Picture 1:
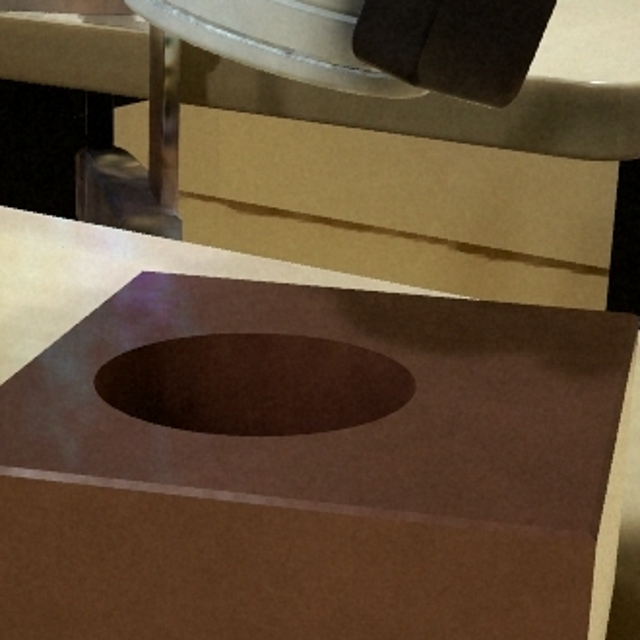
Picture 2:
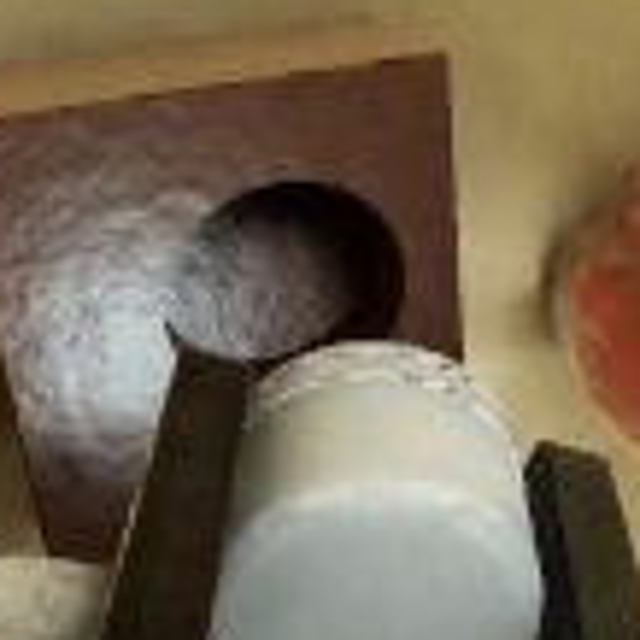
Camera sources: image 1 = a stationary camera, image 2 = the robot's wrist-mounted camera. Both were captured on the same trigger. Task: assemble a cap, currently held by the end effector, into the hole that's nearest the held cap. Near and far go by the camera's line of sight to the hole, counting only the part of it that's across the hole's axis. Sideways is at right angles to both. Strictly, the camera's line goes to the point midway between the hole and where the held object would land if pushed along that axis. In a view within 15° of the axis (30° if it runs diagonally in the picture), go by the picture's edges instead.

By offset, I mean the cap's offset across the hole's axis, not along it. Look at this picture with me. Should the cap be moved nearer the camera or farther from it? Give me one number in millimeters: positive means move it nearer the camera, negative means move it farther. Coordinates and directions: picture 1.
+5.6 mm
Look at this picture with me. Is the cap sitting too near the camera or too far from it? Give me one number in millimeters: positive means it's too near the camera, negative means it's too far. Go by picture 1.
-5.6 mm
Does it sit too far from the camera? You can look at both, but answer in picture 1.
Yes.
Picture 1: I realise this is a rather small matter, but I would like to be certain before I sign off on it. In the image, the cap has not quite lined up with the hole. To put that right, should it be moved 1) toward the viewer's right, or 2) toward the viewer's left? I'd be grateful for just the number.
2
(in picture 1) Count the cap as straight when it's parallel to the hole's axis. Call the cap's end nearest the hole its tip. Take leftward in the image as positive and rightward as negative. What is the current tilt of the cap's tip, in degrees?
15°
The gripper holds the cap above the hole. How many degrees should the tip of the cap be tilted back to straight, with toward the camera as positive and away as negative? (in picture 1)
+4°
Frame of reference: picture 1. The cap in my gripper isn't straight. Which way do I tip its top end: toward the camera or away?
Away from the camera.
